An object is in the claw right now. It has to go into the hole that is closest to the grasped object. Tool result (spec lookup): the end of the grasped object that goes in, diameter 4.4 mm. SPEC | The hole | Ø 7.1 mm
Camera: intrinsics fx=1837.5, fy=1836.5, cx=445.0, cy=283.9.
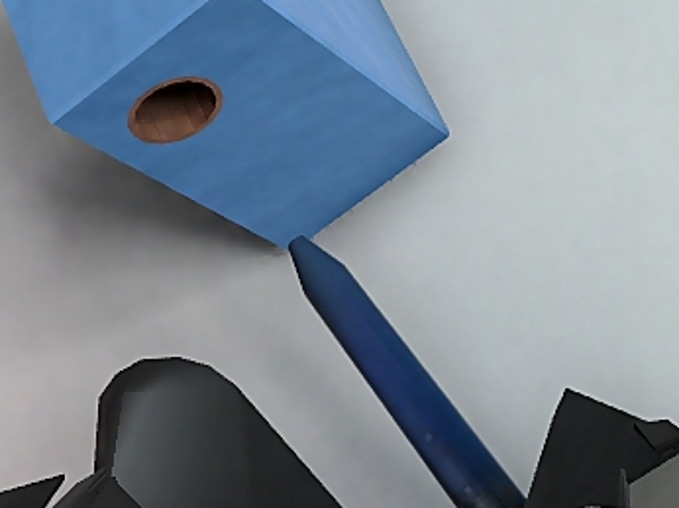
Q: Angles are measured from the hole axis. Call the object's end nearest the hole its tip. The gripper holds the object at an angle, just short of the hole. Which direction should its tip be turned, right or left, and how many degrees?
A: Right, 12 degrees
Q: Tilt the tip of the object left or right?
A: Right
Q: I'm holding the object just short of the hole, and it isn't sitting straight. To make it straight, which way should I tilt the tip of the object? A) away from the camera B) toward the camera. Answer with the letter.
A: A
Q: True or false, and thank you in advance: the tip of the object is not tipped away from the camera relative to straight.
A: True
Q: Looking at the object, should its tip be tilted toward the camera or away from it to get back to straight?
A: away
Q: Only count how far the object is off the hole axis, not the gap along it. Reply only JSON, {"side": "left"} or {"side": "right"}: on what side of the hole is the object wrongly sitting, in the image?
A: {"side": "right"}
